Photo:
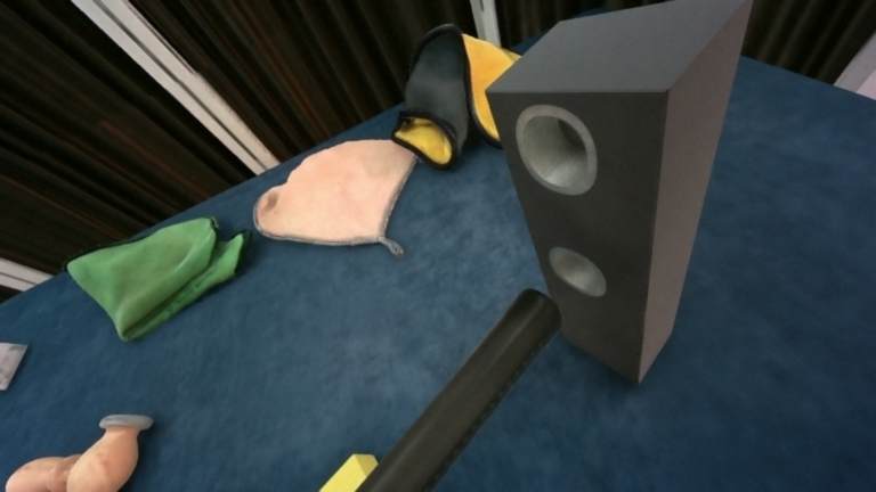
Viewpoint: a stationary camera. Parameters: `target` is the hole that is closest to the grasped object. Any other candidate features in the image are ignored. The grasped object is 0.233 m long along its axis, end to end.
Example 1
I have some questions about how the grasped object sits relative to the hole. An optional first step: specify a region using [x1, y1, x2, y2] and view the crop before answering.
[360, 192, 660, 492]
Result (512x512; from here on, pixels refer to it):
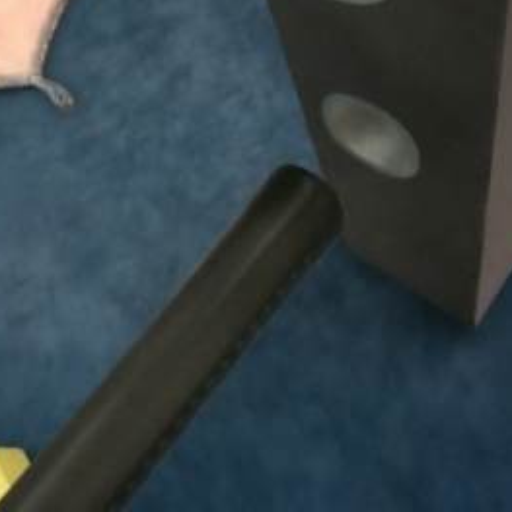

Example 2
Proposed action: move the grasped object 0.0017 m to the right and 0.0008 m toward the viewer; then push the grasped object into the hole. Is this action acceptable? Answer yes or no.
No. Swing the grasped object's tail end 3° away from the viewer, pivoting on its leading end. Then make that move, and push it straight in.

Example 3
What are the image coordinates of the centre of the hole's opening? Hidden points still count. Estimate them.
[368, 137]

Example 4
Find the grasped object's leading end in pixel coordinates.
[314, 192]

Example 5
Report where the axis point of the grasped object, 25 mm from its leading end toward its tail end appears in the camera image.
[249, 274]

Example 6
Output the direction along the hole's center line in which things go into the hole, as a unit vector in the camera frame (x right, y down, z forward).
[0.67, -0.70, 0.24]

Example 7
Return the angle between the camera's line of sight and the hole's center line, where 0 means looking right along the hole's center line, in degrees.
64°

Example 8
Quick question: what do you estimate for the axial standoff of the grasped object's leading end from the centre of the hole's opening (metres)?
0.0194 m

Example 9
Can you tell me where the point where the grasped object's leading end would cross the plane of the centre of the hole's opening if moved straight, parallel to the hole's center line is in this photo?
[360, 133]

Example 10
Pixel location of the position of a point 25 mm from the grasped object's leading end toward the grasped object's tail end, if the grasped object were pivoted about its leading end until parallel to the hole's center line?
[249, 275]
